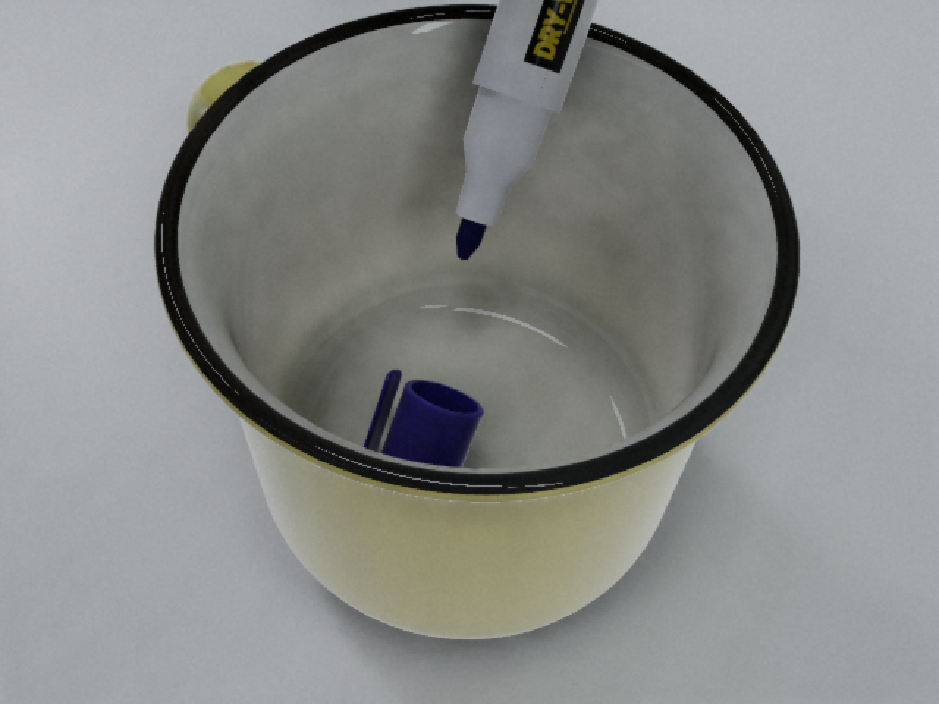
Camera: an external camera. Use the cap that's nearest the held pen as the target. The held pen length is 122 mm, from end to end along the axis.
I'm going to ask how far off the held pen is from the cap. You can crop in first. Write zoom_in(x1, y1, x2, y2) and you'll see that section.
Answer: zoom_in(240, 100, 670, 530)
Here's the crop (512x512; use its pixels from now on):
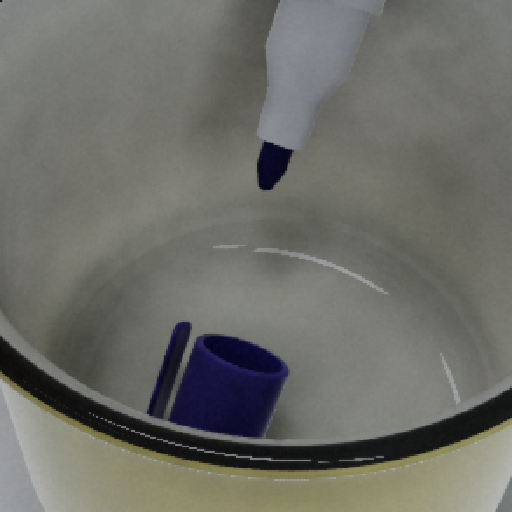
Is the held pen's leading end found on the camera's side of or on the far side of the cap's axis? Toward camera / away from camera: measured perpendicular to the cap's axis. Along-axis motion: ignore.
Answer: camera's side
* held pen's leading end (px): [263, 190]
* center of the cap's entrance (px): [243, 354]
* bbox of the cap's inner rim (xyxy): [203, 336, 282, 373]
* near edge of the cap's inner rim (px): [239, 367]
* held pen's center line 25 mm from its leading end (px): [319, 22]
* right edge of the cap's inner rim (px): [282, 368]
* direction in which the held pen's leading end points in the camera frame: [-0.32, 0.91, 0.28]
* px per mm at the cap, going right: 6.4
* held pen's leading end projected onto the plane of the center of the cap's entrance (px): [204, 354]
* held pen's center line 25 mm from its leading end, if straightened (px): [323, 23]
